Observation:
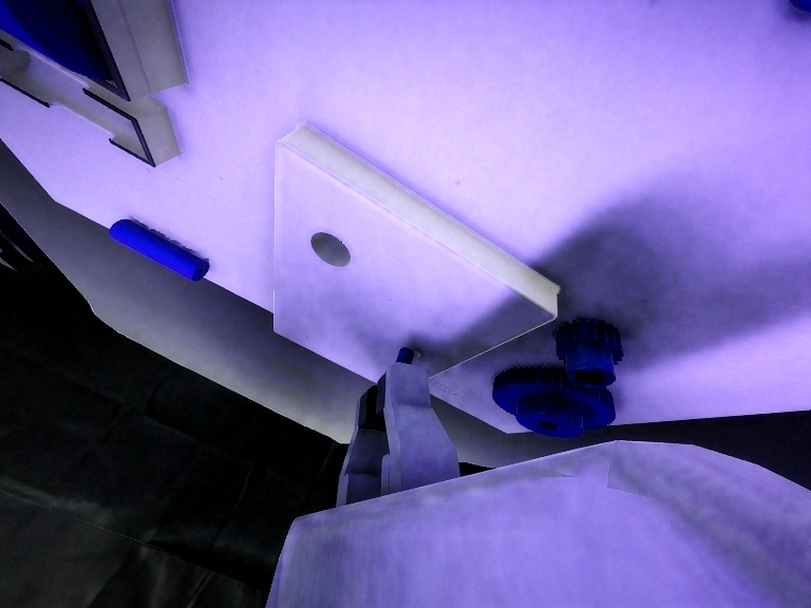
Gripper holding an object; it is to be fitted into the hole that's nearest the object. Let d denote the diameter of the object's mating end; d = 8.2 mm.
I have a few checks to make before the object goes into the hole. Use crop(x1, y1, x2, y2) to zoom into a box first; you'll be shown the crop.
crop(370, 300, 480, 410)
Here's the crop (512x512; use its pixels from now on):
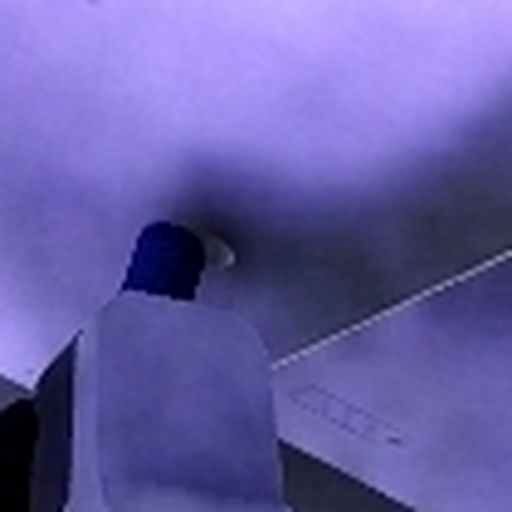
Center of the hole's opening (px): (197, 248)
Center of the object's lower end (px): (173, 246)
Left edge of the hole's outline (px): (162, 234)
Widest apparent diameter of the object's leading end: 70 px
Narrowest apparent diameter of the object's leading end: 43 px
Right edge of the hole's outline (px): (232, 261)
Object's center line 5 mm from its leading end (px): (161, 280)
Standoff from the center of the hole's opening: 3.6 mm
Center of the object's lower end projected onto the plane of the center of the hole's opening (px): (182, 219)
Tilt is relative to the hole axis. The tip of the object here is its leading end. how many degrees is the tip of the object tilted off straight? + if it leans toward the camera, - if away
-11°
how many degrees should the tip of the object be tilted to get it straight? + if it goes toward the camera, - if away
+11°
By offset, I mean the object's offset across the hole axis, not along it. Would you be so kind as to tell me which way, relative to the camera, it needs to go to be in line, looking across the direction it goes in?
Away from the camera
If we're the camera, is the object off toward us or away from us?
toward us
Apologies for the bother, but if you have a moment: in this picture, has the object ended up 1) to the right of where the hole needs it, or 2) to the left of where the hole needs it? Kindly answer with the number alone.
2
